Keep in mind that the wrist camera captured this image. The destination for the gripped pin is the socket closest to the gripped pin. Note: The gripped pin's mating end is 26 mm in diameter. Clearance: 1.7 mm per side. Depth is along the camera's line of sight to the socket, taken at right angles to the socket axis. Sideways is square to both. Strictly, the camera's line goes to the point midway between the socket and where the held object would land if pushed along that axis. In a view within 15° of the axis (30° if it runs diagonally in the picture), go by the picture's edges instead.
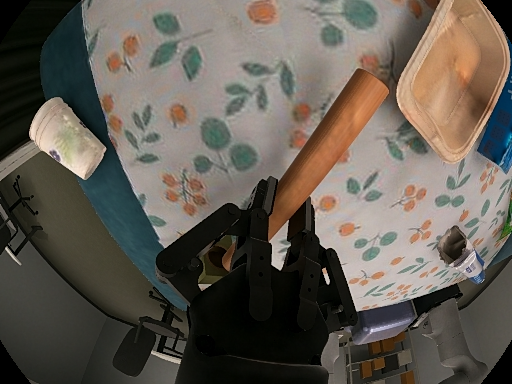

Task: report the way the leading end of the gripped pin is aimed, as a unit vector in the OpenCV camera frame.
[-0.46, 0.70, 0.55]
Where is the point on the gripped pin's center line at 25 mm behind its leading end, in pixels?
[241, 252]
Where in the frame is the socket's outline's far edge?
[226, 250]
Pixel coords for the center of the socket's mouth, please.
[219, 256]
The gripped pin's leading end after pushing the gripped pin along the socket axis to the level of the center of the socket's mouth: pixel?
[228, 266]
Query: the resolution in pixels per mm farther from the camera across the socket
0.7
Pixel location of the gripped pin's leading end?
[231, 263]
